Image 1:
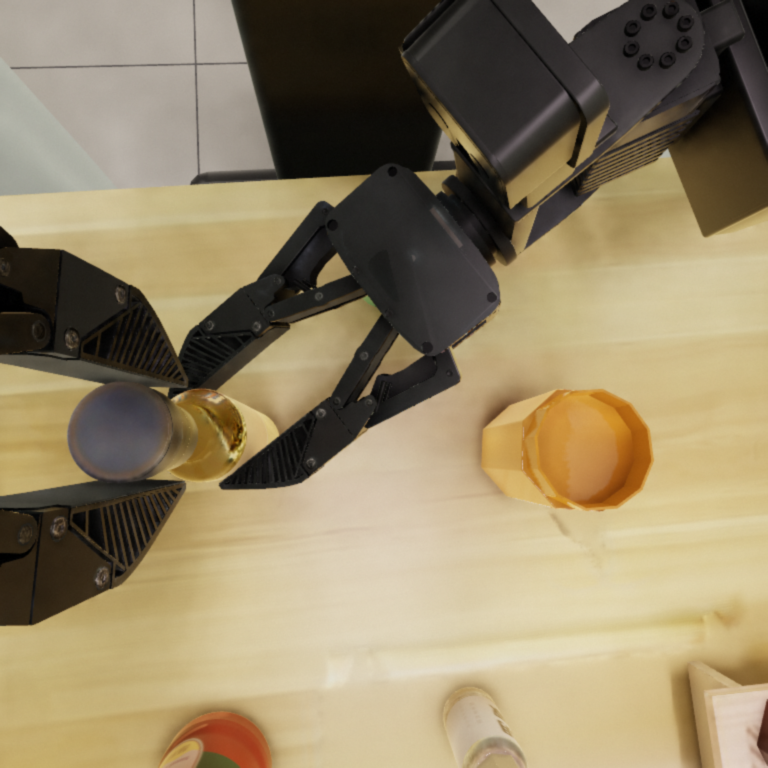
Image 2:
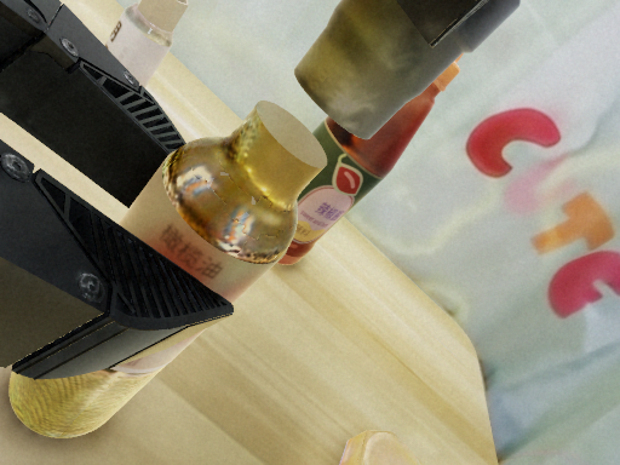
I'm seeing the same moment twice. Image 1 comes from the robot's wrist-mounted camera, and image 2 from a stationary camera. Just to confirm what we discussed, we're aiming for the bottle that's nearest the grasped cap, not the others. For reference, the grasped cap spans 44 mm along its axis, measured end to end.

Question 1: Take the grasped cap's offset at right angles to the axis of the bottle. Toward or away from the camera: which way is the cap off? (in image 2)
Away from the camera
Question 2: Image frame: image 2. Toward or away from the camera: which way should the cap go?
Toward the camera
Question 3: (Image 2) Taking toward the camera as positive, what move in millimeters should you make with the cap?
2 mm
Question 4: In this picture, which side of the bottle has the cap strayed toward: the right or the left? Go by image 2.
It has strayed toward the right.
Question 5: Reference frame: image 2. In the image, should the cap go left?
Yes
